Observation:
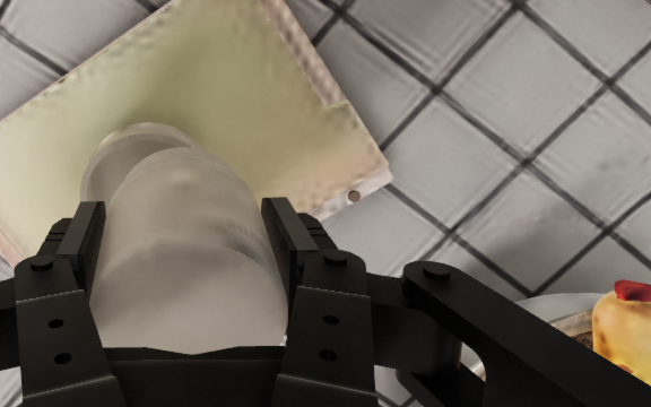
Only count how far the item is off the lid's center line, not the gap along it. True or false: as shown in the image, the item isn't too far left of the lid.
True
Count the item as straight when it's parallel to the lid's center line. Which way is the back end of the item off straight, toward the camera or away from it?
Away from the camera, by 4.6°.
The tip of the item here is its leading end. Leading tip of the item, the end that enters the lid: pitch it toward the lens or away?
Away
